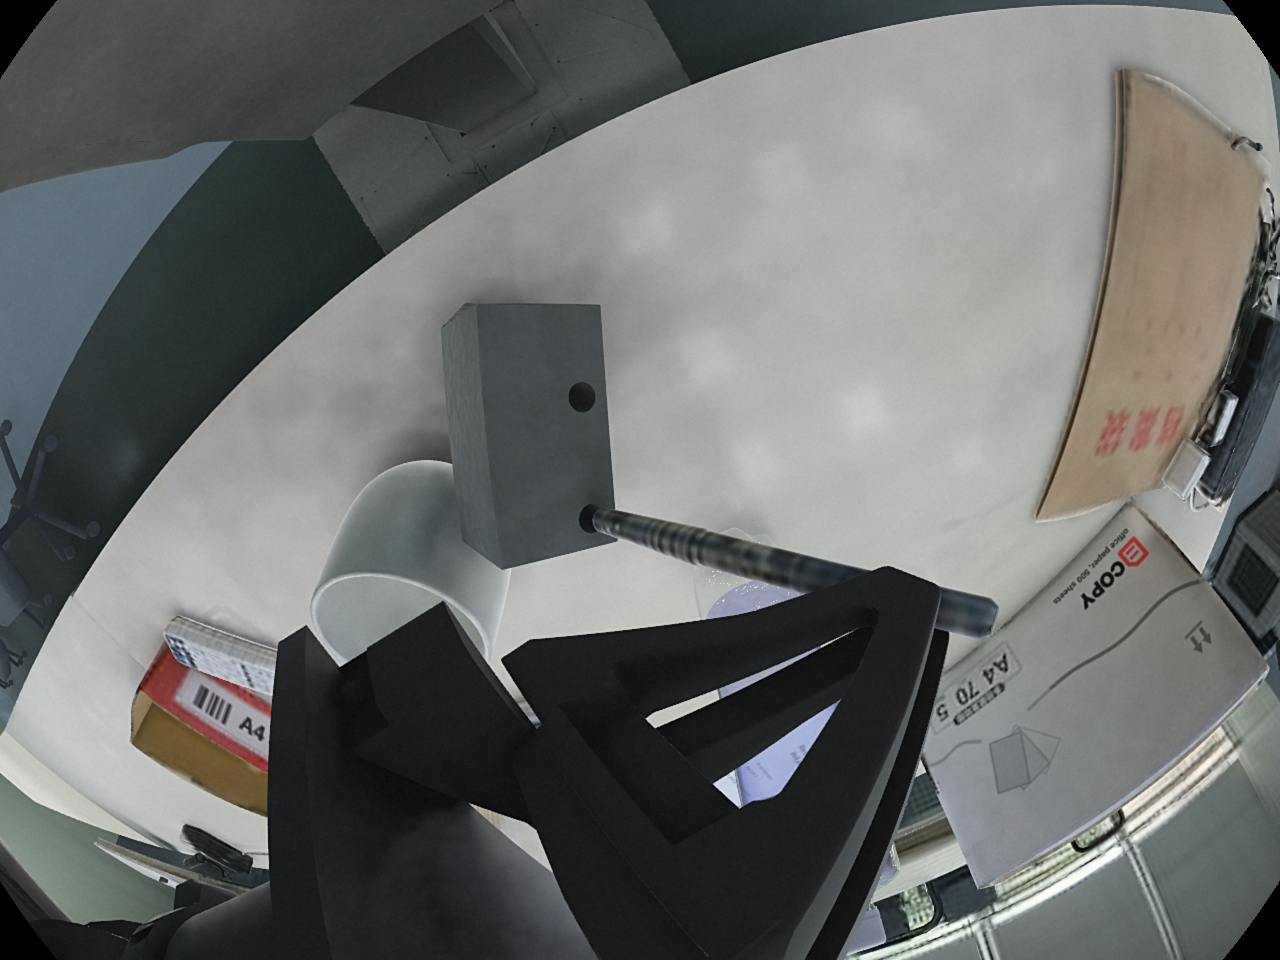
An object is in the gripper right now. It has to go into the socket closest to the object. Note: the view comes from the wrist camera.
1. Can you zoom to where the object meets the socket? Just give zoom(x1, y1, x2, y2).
zoom(570, 440, 700, 570)
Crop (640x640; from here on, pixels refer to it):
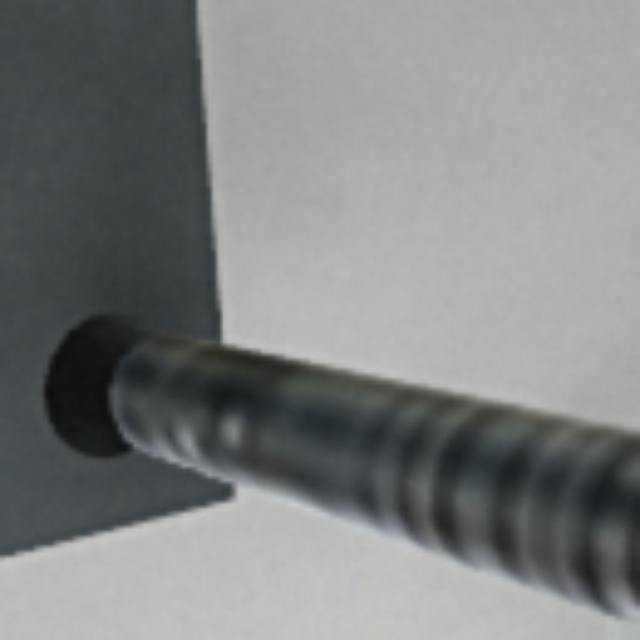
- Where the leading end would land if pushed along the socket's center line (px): [111, 377]
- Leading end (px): [149, 389]
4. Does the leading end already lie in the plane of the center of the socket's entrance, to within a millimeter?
No
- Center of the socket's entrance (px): [108, 386]
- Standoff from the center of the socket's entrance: 5.2 mm
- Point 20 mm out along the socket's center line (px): [263, 434]
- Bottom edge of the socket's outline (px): [86, 457]
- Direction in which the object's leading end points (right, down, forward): [-0.65, -0.11, 0.75]
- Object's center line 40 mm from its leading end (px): [554, 502]
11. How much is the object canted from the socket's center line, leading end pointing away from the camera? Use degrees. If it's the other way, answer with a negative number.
-5
